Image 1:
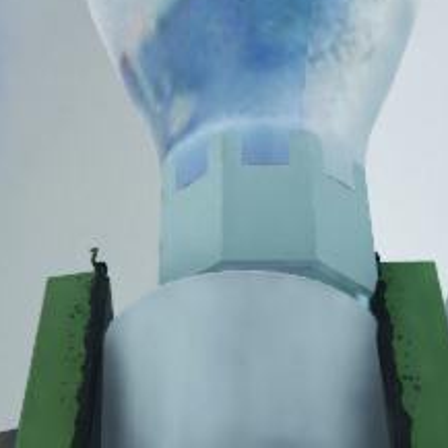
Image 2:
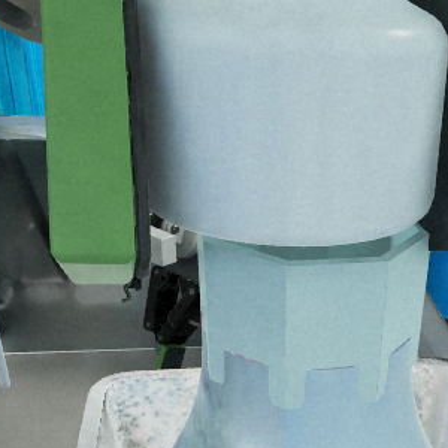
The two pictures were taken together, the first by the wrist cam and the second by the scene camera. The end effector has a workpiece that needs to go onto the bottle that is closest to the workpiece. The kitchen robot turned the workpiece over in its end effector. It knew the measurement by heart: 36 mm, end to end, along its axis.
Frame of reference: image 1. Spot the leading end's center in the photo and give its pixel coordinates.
[243, 339]

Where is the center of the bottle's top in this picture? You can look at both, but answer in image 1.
[267, 319]

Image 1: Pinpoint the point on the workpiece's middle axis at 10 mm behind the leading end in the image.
[245, 422]

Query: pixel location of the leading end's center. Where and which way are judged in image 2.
[287, 197]

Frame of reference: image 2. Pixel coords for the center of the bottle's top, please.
[312, 218]

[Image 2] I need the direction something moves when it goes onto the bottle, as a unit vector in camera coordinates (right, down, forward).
[-0.07, 0.86, 0.50]

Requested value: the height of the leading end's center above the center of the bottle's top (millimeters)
2.7

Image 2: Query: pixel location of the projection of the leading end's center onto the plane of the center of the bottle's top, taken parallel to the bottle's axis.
[286, 219]

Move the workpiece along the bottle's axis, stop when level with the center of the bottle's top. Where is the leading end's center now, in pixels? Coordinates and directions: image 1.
[242, 318]
